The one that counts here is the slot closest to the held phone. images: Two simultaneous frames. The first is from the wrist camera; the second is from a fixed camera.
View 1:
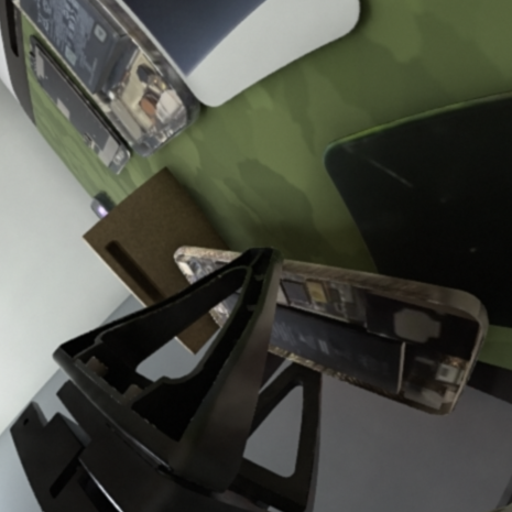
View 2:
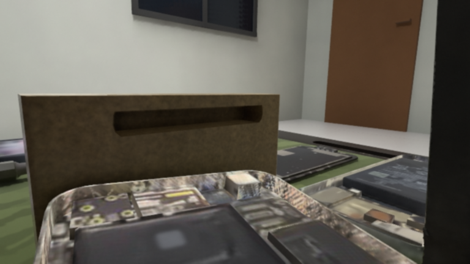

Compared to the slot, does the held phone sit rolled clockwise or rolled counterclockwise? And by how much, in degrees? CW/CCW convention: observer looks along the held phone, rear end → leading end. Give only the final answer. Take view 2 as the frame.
3° clockwise

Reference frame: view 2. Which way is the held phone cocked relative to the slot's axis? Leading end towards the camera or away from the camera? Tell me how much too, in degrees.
9° away

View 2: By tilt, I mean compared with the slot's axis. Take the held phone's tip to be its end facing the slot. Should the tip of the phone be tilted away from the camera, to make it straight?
No

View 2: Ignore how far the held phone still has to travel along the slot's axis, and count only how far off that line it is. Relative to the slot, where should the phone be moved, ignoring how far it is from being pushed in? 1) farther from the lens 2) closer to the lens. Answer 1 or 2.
1

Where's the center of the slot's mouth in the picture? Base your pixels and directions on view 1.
x=147, y=285

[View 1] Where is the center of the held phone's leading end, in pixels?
x=201, y=291

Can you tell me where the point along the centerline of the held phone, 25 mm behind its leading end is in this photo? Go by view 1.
x=230, y=301

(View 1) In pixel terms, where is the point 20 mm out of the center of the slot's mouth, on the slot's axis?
x=157, y=289

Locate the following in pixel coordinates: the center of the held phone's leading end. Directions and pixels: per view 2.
x=177, y=184

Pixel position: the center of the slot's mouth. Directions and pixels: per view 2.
x=203, y=118

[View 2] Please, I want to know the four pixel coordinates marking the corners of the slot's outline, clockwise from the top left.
x=112, y=111, x=262, y=105, x=262, y=122, x=113, y=137

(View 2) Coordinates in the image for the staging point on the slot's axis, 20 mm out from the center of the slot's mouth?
x=236, y=123

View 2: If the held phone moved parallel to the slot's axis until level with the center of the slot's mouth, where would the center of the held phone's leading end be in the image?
x=155, y=172

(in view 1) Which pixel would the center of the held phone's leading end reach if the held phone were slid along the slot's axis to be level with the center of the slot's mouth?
x=190, y=288

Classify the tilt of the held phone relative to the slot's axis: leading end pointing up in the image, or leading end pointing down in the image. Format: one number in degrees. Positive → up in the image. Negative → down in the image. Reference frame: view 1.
1
